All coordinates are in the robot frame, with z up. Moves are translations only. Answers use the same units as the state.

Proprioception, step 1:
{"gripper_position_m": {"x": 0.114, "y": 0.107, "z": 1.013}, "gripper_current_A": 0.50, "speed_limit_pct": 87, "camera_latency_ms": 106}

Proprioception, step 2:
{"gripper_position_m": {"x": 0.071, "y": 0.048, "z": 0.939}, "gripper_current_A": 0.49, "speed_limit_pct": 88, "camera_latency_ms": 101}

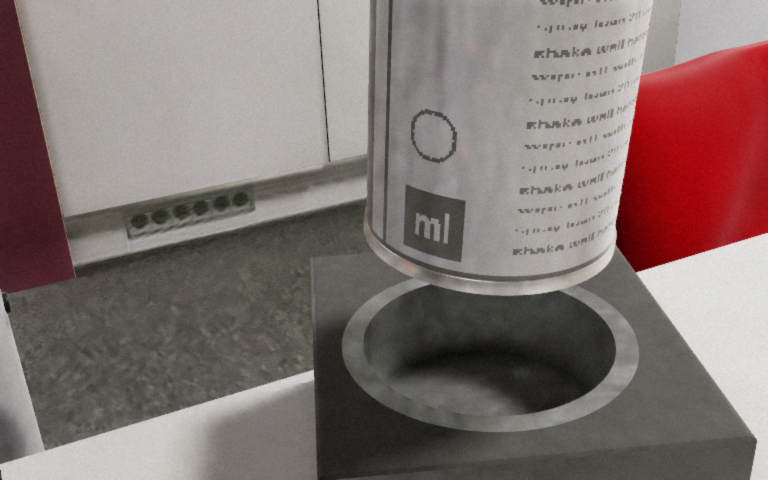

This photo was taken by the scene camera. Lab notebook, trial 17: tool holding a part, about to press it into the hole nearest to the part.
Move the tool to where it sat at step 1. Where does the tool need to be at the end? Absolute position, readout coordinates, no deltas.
{"x": 0.114, "y": 0.107, "z": 1.013}

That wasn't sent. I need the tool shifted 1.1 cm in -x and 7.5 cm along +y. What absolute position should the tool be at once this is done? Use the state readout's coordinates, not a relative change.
{"x": 0.060, "y": 0.123, "z": 0.939}

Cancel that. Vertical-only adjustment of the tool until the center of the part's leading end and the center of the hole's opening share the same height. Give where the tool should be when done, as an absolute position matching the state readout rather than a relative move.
{"x": 0.071, "y": 0.048, "z": 0.906}
